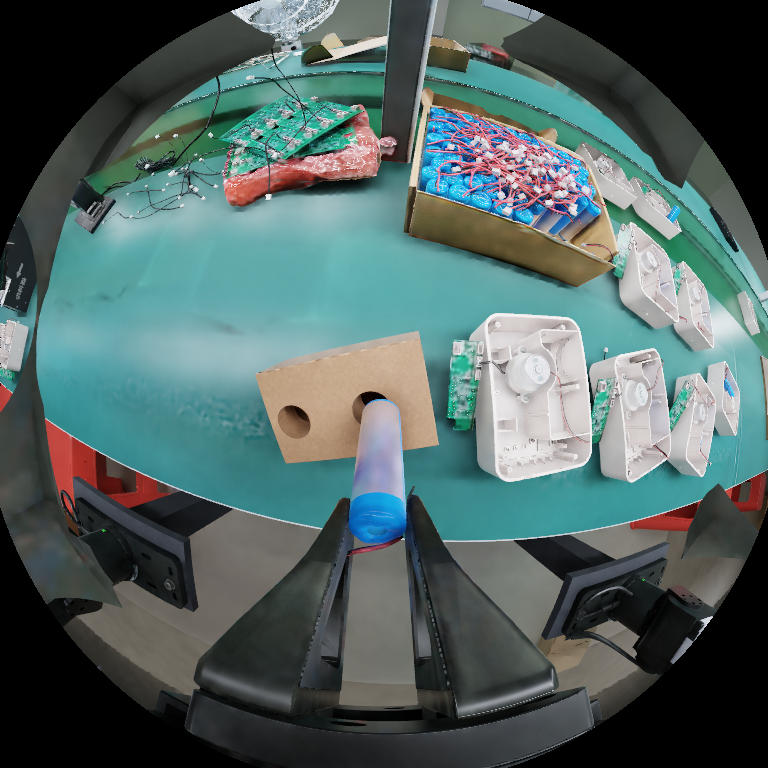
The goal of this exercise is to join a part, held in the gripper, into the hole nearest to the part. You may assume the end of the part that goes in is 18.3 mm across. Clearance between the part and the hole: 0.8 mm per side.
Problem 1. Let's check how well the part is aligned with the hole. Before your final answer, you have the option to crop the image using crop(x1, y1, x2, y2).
crop(270, 340, 460, 530)
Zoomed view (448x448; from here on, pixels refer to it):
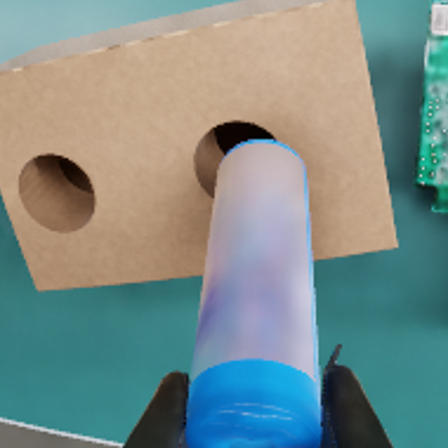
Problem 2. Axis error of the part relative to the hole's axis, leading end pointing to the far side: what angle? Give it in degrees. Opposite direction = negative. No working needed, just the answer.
-10
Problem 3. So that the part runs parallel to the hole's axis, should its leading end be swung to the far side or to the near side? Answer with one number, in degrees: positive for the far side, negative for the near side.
+10
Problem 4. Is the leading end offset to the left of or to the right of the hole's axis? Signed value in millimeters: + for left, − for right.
-5
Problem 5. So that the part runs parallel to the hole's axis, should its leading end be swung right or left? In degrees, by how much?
9° right
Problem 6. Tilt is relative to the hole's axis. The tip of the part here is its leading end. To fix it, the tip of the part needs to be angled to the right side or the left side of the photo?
It needs to be angled to the right side.
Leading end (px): (262, 174)
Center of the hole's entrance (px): (239, 165)
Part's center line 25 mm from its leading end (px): (259, 253)
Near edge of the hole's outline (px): (254, 123)
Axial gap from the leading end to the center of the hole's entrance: 3 mm
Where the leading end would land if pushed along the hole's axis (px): (264, 168)
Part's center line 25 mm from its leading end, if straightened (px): (245, 228)
